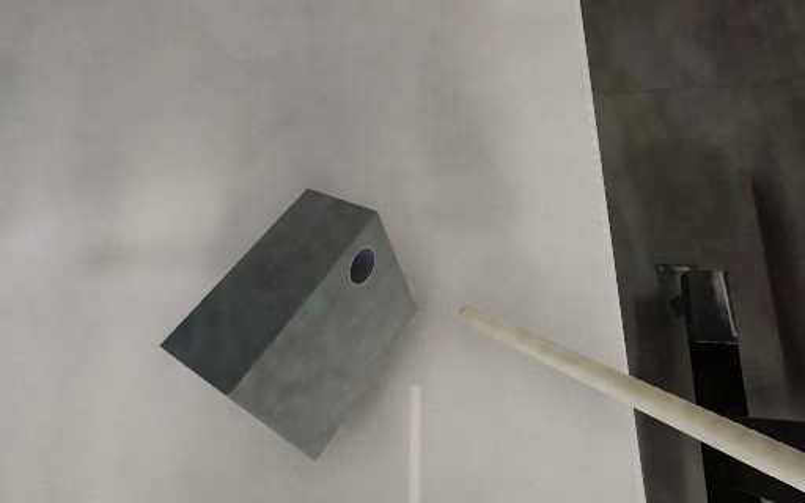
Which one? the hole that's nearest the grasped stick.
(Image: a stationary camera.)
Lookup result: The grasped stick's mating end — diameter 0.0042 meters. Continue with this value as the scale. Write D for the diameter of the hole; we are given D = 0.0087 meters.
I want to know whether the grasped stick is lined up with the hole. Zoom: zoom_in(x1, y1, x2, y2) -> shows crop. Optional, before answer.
zoom_in(290, 130, 620, 460)
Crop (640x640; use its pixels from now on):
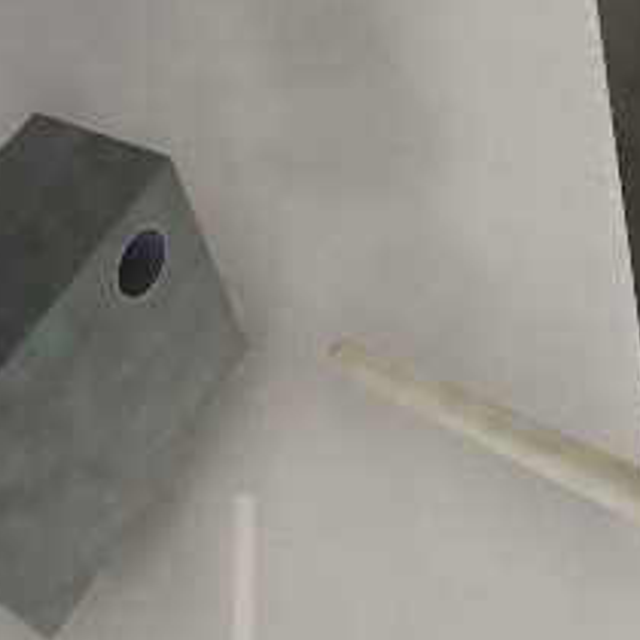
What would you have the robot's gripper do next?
Swing the grasped stick's rear end 2° up in the image and 7° away from the camera, pivoting on its leading end. Move the grasped stick 0.75 cm toward the camera. Then guide it straight in.
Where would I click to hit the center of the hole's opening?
[142, 263]
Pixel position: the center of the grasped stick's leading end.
[336, 351]
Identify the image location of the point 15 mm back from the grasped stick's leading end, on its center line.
[455, 408]
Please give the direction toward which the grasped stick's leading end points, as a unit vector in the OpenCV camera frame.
[-0.73, -0.30, 0.61]
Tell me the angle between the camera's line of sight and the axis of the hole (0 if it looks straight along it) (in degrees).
56
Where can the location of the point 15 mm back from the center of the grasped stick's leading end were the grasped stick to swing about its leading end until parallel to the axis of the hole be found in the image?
[463, 404]
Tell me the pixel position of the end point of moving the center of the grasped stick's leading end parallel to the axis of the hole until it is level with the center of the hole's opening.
[171, 282]
